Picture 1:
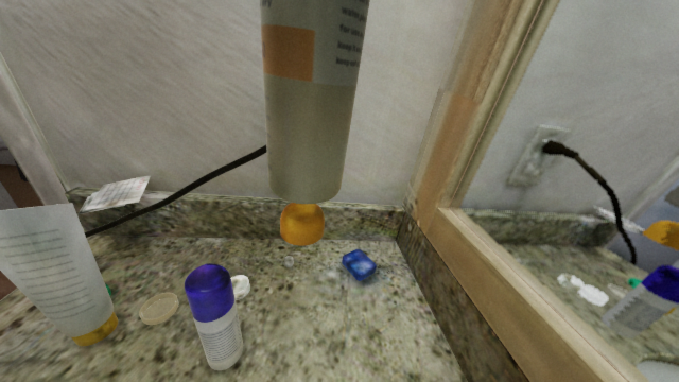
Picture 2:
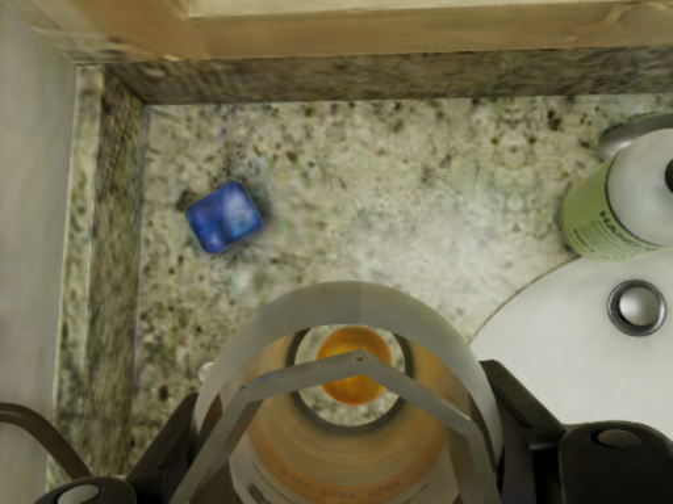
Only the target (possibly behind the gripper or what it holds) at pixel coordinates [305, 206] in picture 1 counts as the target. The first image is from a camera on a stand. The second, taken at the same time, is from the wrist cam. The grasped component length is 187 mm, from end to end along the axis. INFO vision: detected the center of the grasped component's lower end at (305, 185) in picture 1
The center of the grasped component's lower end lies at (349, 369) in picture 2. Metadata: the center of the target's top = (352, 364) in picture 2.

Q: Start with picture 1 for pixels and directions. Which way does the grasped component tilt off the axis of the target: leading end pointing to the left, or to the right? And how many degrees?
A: 1 degree right
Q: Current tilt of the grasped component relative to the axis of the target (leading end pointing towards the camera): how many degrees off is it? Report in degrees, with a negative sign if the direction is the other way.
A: -3
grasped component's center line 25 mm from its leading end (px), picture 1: (307, 154)
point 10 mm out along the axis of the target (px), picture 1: (305, 195)
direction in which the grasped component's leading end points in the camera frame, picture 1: [-0.13, 0.85, 0.51]
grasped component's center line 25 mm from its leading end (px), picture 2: (349, 374)
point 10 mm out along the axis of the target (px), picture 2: (350, 366)
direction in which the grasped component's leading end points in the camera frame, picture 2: [0.03, 0.12, 0.99]
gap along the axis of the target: 18.7 mm
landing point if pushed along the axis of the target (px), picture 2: (352, 366)
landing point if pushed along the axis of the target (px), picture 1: (304, 206)
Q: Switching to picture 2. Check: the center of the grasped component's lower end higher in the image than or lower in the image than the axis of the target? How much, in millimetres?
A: 0.6 mm lower
